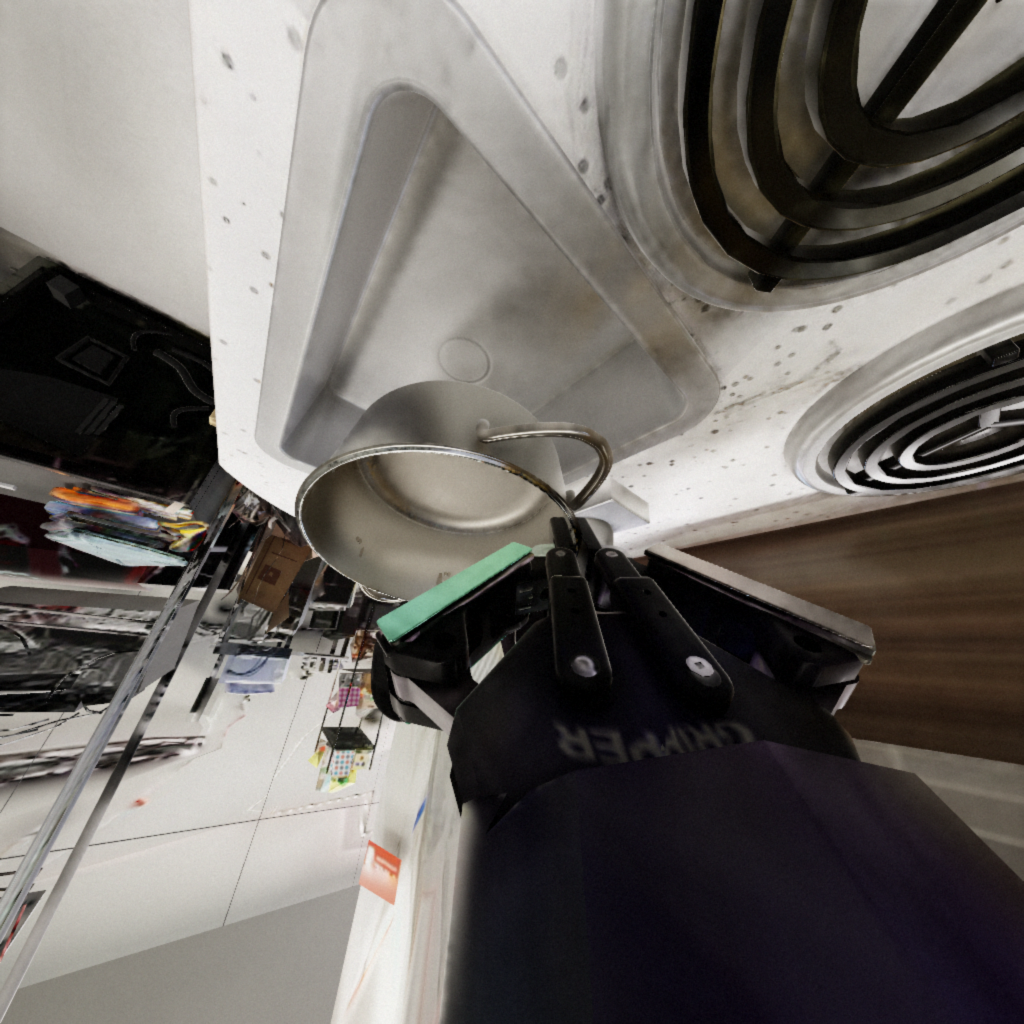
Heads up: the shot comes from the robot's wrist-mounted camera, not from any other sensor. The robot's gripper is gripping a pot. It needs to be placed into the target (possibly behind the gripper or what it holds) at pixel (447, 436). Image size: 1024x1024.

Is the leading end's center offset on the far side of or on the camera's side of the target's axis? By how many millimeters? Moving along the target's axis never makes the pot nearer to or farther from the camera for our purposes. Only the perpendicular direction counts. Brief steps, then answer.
Leading end at (460, 466), target at (447, 436)
Gap along the axis ≈ 17.7 mm
Pushed straight in, it lands at (465, 443)
Its miss has a component of 2.1 px away from the camera
Scale that way ≈ 0.98 px/mm
Offset = 2.1 / 0.98 = 2.1 mm
Answer: 2.1 mm to the far side
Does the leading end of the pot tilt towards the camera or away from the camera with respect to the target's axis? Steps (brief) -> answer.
If it were straight, the pot would be seen about 57° from end-on
It's seen about 43° from end-on
Its tail end leans 57 - 43 = 14° towards the camera, so its leading end points away from the camera
Answer: Away
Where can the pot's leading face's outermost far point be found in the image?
(448, 517)
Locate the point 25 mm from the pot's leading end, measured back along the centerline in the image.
(455, 497)
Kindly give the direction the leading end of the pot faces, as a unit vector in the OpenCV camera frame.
[0.02, -0.77, 0.64]
